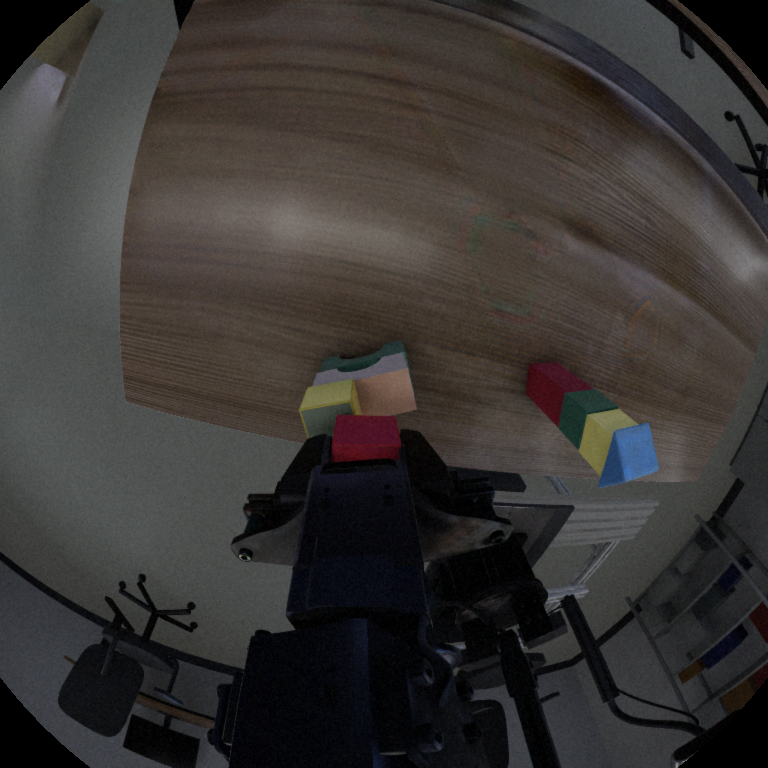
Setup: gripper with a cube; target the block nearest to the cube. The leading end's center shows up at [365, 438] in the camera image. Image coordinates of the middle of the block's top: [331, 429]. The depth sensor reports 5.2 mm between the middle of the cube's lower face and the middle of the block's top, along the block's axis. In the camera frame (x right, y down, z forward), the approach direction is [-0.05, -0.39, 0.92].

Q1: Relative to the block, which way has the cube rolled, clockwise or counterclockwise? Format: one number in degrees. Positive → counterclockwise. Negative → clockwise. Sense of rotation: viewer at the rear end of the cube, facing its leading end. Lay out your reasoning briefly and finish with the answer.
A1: Across its leading end, its midline runs from [337, 437] to [394, 439]
Matched to the block, that would run from [337, 443] to [394, 433]
So it's rolled about 13° clockwise
Answer: -13

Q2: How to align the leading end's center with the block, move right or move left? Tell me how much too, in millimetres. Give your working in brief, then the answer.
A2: Leading end at [365, 438], block at [331, 429]
Gap along the axis ≈ 5.2 mm
Pushed straight on, it lands at [365, 433]
Its miss has a component of 34.7 px right
Scale that way ≈ 1.85 px/mm
Offset = 34.7 / 1.85 = 18.8 mm
Answer: left, 18.8 mm

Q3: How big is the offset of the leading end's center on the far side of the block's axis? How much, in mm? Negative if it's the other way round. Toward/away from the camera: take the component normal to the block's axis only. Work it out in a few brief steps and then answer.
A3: Leading end at [365, 438], block at [331, 429]
Gap along the axis ≈ 5.2 mm
Pushed straight on, it lands at [365, 433]
Its miss has a component of 1.7 px to the far side
Scale that way ≈ 1.58 px/mm
Offset = 1.7 / 1.58 = 1.1 mm
Answer: +1.1

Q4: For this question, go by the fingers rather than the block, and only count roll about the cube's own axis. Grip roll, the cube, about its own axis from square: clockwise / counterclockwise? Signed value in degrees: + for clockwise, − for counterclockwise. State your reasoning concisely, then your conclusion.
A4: Across its leading end, its midline runs from [337, 437] to [394, 439]
Square in the fingers, that would run from [337, 440] to [394, 436]
So it's rolled about 6° clockwise
Answer: +6

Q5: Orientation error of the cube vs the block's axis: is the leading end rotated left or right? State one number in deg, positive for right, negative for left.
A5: 0
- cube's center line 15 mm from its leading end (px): [365, 454]
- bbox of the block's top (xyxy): [297, 399, 363, 455]
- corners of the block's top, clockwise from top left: [297, 409], [352, 399], [363, 447], [312, 455]
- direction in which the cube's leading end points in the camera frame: [-0.05, -0.36, 0.93]
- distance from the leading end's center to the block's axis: 18.8 mm
